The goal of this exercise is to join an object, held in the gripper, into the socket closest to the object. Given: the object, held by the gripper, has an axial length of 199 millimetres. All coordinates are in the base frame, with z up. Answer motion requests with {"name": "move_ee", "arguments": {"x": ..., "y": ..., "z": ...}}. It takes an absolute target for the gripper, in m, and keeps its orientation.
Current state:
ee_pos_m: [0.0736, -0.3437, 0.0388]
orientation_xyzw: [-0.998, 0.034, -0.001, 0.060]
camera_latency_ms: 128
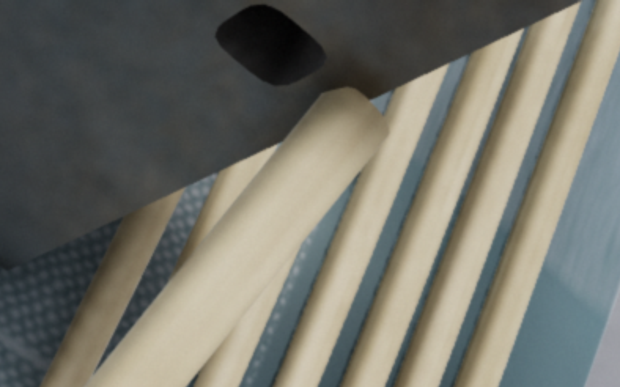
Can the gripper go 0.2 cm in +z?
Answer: {"name": "move_ee", "arguments": {"x": 0.0736, "y": -0.3437, "z": 0.0408}}
